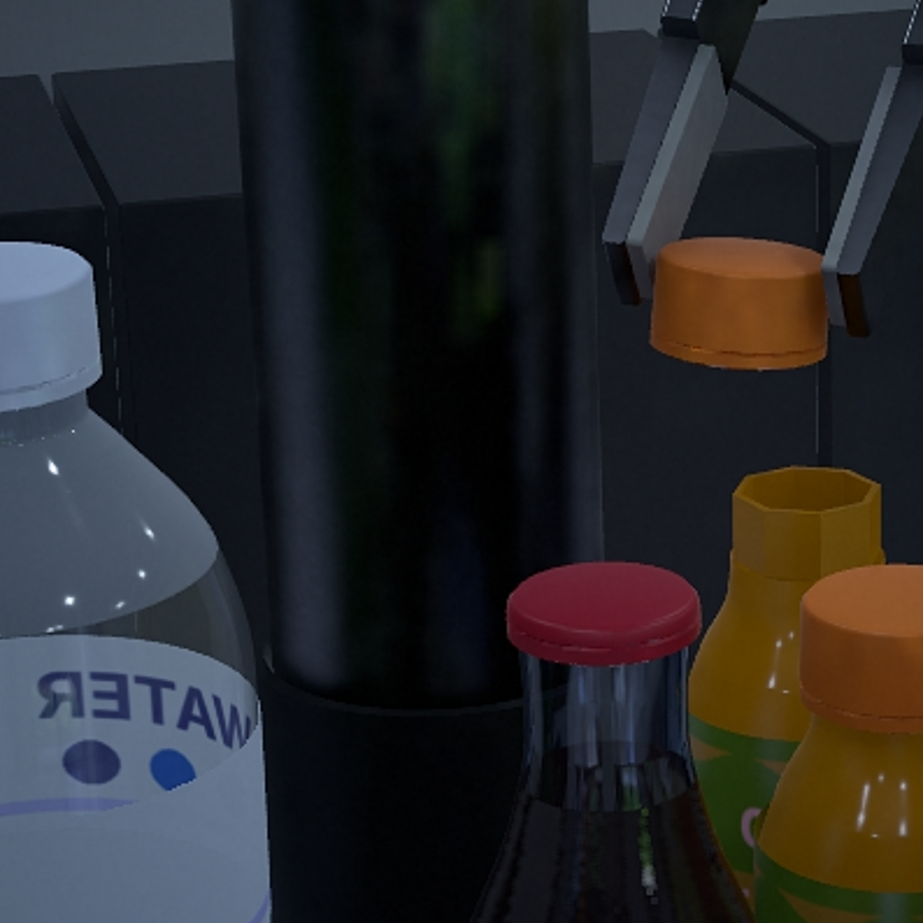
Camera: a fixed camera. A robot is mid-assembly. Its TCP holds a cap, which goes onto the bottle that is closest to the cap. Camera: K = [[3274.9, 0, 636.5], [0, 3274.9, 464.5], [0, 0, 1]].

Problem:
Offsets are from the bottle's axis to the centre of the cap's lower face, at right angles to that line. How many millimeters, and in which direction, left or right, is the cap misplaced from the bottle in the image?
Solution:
12 mm, left

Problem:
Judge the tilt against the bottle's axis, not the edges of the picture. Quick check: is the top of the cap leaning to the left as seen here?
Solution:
No.

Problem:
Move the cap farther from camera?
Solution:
No

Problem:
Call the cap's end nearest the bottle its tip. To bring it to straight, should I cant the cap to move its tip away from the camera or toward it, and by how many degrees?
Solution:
Tip away from the camera, 3°
